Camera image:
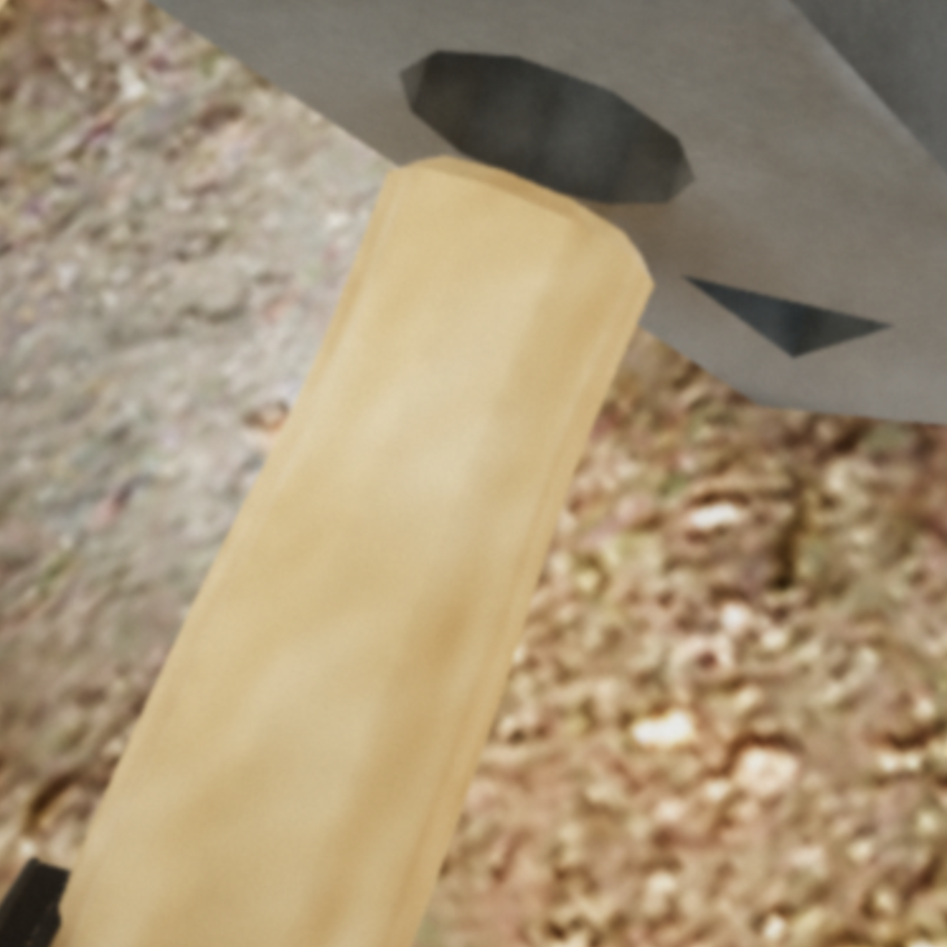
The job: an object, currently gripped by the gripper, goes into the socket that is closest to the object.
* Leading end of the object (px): (529, 212)
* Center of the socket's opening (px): (546, 134)
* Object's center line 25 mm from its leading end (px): (448, 411)
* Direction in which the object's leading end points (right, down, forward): [0.37, -0.93, 0.07]
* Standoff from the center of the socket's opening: 0.0076 m
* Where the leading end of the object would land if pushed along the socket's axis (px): (549, 152)
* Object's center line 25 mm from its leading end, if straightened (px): (462, 414)
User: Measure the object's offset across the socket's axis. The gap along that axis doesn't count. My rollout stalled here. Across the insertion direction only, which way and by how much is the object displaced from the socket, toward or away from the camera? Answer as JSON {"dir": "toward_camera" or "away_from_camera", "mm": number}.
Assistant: {"dir": "away_from_camera", "mm": 4.9}
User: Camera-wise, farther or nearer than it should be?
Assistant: Farther
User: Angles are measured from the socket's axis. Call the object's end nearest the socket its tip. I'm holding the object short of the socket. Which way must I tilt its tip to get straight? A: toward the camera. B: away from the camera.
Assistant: B
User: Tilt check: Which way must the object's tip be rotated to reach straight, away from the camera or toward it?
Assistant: The tip must be rotated 5.6° away from the camera.
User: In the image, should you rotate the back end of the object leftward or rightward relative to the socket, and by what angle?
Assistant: Rightward, 3.7°
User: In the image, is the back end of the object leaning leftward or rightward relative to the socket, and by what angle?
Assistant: Leftward, 3.7°
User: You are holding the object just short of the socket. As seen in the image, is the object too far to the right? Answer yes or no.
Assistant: Yes
